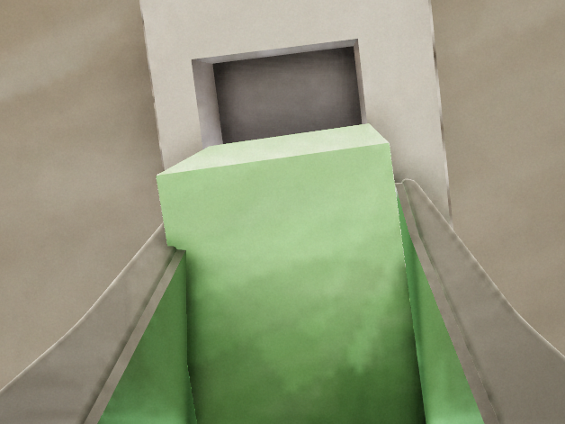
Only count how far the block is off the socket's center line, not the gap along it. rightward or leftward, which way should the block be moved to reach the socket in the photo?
leftward
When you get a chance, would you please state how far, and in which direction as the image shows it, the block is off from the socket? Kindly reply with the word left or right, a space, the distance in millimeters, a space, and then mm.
right 3.0 mm
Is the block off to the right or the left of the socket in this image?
The right
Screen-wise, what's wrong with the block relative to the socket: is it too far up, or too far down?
It's too far down on the screen.
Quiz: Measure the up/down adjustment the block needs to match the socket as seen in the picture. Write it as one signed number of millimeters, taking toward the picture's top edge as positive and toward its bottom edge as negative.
+12.9 mm
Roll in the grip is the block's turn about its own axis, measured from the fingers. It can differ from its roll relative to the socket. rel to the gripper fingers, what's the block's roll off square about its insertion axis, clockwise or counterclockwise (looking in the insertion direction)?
counterclockwise
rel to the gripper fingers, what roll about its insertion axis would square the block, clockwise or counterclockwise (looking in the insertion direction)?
clockwise
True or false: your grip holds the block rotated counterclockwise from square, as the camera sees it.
True
